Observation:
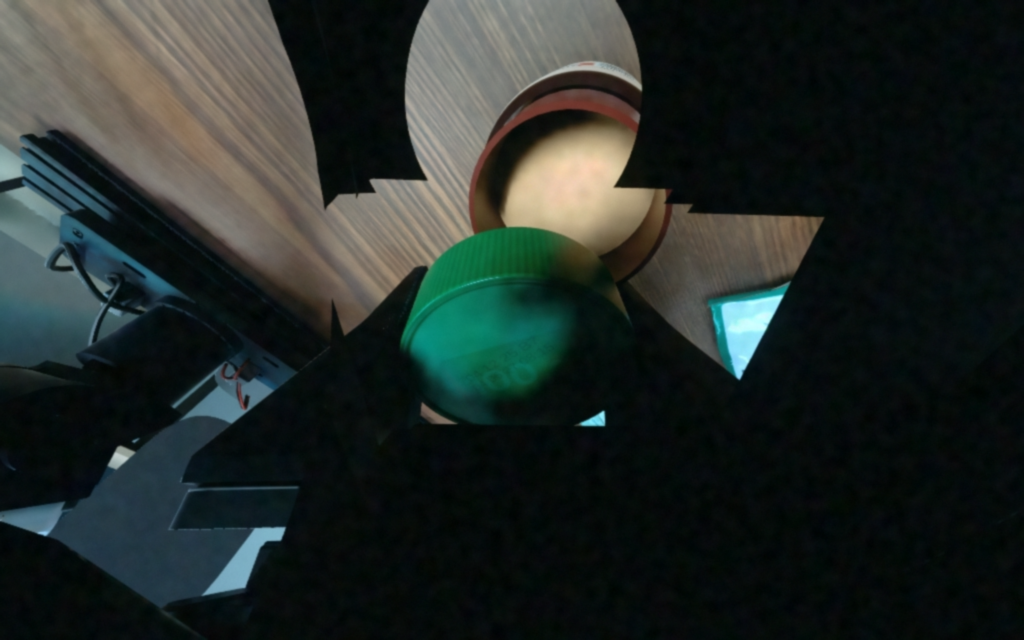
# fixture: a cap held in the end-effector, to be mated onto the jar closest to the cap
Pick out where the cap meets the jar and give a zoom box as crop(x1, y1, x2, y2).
crop(420, 80, 860, 520)
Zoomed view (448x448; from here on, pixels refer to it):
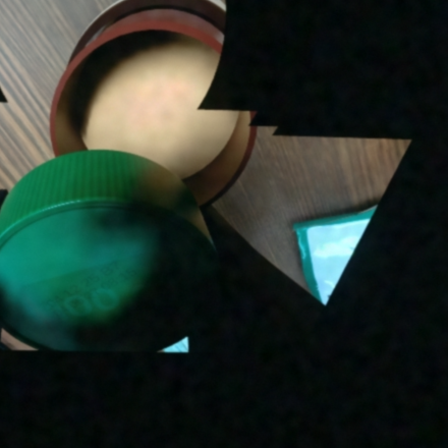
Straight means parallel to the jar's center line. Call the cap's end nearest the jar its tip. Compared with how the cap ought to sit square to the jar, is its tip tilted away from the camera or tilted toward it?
Away from the camera
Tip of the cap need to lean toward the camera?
Yes
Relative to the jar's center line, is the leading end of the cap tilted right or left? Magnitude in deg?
Left, 12°
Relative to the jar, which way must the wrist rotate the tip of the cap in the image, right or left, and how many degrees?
Right, 12 degrees
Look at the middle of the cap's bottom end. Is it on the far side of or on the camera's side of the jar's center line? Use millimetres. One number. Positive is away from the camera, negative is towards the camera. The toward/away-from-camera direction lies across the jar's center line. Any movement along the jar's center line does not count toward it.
33
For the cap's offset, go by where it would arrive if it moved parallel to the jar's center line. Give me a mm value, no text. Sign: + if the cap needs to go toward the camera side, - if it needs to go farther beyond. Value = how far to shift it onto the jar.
33
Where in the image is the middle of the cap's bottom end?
(99, 244)
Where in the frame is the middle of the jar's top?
(145, 142)
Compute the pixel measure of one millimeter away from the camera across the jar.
3.3
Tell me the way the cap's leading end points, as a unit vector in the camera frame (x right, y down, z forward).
[0.01, -0.65, 0.76]
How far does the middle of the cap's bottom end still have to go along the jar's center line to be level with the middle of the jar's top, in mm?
13 mm
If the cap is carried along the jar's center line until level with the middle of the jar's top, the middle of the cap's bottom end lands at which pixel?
(106, 222)
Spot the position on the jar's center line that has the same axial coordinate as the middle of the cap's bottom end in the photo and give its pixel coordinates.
(140, 163)
